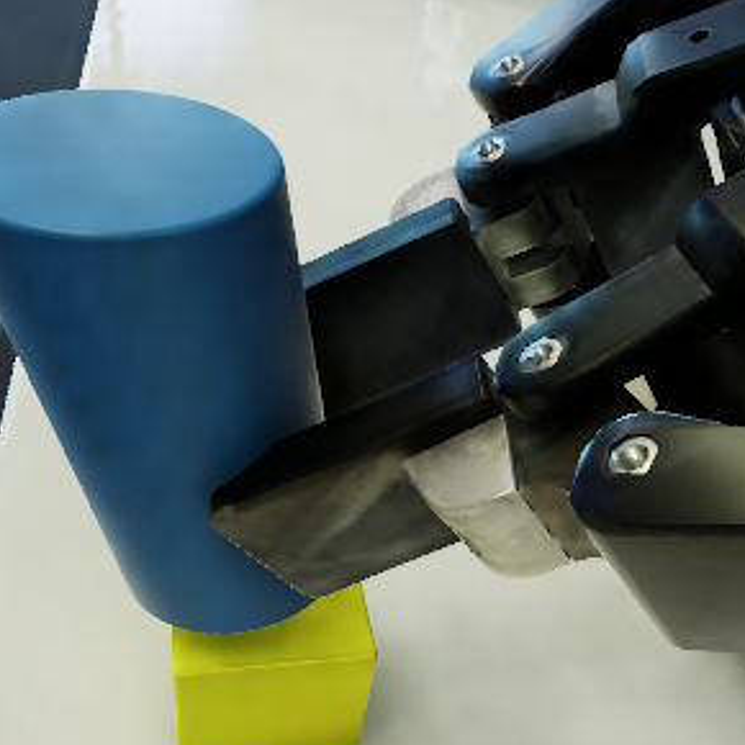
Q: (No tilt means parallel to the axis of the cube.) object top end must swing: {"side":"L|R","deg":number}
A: {"side":"R","deg":10}
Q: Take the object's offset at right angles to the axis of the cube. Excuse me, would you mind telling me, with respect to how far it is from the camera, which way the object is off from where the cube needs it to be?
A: Too far from the camera
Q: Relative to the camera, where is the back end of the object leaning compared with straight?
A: Toward the camera
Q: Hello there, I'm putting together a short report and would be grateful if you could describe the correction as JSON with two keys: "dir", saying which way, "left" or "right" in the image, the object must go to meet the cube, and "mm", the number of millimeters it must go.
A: {"dir": "right", "mm": 4.7}
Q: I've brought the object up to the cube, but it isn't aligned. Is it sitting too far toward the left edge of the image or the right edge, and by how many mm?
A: The left edge, 4.7 mm
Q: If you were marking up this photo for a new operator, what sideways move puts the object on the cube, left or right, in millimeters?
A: Right, 4.7 mm
